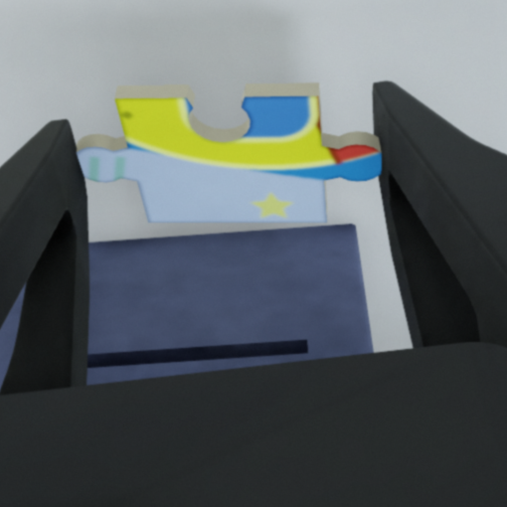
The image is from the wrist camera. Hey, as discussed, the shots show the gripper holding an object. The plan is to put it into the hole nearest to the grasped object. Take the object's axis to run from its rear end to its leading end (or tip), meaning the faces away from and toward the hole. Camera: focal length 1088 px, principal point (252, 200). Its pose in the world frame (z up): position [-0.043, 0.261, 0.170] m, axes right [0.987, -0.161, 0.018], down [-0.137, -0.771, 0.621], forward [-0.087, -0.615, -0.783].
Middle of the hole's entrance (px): (173, 355)
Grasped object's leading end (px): (237, 216)
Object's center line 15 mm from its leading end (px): (226, 154)
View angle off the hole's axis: 44°
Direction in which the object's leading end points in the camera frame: [0.09, 0.63, 0.77]
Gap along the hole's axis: 31.5 mm
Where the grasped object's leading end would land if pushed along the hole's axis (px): (252, 352)
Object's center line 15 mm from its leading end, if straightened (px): (228, 140)

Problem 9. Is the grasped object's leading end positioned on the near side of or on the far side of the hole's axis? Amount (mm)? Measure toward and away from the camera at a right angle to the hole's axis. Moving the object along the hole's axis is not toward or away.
2.2 mm to the near side

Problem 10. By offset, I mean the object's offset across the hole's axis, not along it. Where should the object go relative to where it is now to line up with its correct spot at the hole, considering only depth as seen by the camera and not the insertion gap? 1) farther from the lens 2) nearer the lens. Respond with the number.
1

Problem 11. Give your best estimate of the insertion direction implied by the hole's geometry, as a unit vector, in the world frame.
[-0.08, -1.00, 0.00]

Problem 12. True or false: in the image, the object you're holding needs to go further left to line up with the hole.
True

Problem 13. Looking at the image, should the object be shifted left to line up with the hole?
Yes

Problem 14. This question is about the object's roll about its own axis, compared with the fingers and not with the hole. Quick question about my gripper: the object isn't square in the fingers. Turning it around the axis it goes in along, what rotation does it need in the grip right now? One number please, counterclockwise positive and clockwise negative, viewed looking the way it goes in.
9°

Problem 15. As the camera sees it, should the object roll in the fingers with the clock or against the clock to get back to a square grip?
against the clock

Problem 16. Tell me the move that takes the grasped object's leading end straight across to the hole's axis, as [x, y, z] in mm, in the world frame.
[-14.2, 1.2, -0.6]

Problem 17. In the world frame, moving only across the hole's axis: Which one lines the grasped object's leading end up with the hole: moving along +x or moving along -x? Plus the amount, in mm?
14.2 mm -x

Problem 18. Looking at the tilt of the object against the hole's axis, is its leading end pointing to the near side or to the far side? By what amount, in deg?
12° to the far side

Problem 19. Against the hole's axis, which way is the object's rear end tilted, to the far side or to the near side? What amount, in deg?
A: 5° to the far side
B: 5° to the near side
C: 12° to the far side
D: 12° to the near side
D

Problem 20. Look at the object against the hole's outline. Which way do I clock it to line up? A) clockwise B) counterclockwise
B

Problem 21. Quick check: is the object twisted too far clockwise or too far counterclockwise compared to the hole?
clockwise

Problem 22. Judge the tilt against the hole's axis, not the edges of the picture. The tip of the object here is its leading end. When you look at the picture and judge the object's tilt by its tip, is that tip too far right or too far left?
The tip is too far right.

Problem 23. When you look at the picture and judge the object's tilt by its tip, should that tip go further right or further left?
The tip should go further left.
